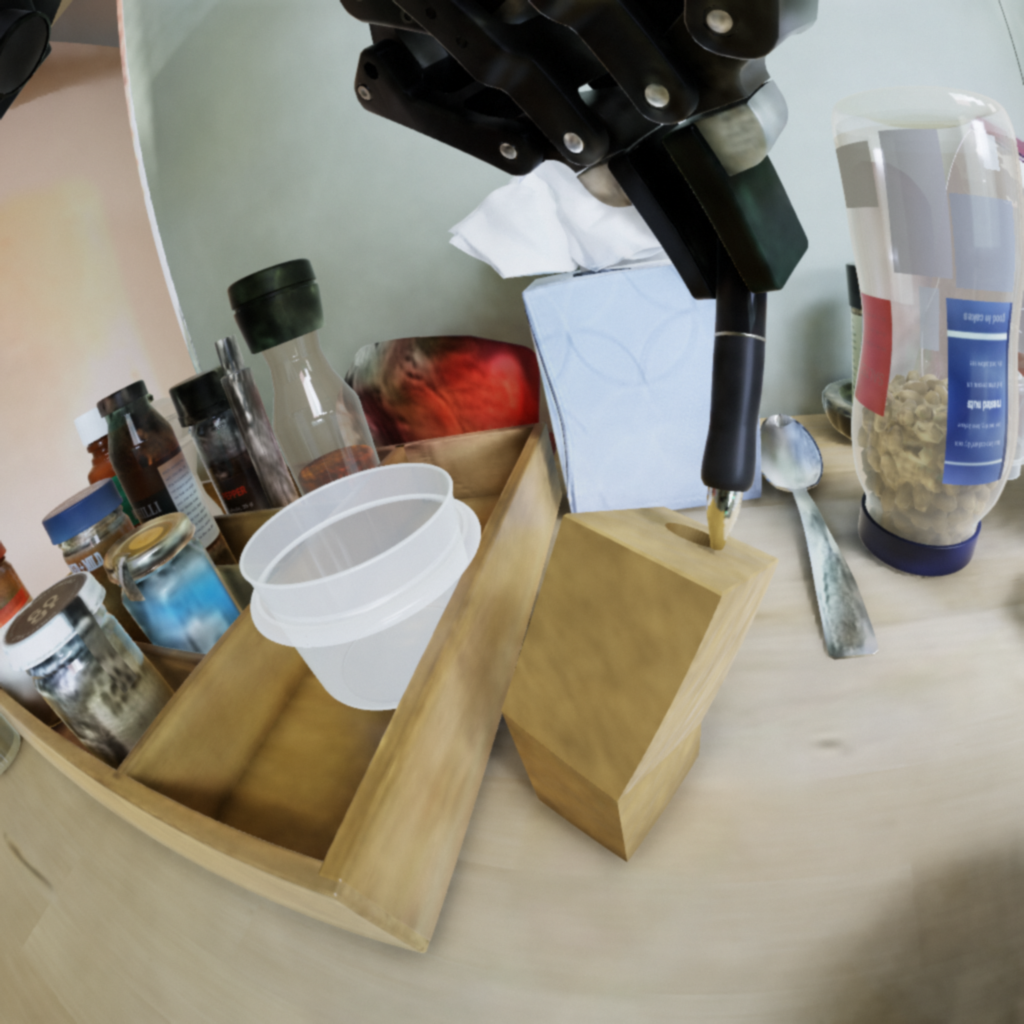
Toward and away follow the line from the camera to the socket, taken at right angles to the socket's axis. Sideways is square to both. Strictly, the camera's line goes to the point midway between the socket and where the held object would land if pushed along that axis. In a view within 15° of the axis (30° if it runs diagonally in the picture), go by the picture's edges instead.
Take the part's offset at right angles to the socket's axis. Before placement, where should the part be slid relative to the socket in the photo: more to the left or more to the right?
It should be slid more to the left.
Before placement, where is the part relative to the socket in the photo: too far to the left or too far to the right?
It's too far to the right.
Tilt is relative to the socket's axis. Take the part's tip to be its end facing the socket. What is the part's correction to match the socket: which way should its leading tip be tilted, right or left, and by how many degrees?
Left, 12 degrees
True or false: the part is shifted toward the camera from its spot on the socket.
True
